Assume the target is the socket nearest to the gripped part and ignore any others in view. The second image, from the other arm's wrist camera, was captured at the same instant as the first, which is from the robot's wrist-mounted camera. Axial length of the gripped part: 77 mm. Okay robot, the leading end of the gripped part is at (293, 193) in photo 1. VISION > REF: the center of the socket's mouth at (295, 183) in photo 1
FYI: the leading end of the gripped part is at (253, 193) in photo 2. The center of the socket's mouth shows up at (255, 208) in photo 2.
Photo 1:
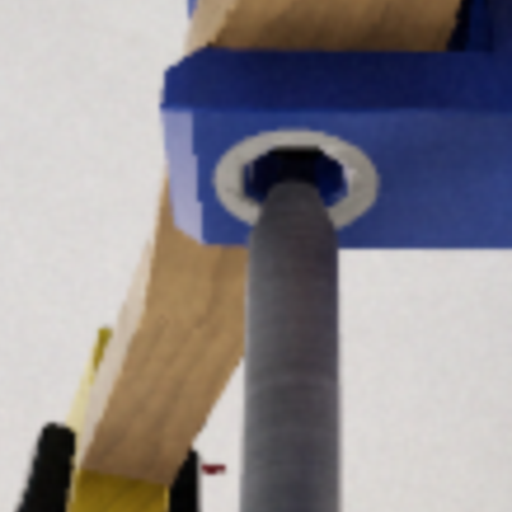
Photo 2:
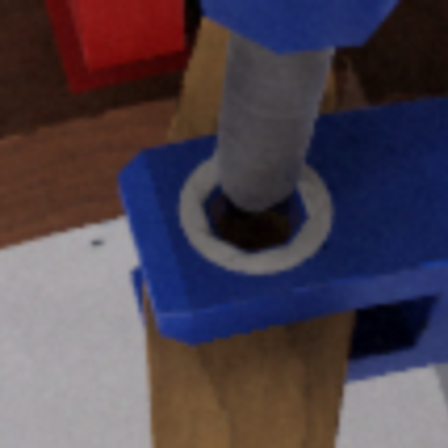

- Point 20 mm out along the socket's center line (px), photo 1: (291, 372)

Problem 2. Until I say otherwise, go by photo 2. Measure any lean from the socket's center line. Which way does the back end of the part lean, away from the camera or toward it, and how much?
Toward the camera, 3 degrees.

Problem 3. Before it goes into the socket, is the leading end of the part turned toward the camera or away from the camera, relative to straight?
away
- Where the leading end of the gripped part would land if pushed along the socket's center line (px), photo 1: (294, 178)
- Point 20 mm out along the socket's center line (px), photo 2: (269, 89)
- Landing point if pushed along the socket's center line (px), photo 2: (252, 202)
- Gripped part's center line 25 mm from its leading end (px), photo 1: (291, 450)
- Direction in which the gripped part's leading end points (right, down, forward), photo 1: [0.04, -0.78, 0.63]
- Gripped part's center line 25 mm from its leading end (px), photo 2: (280, 47)
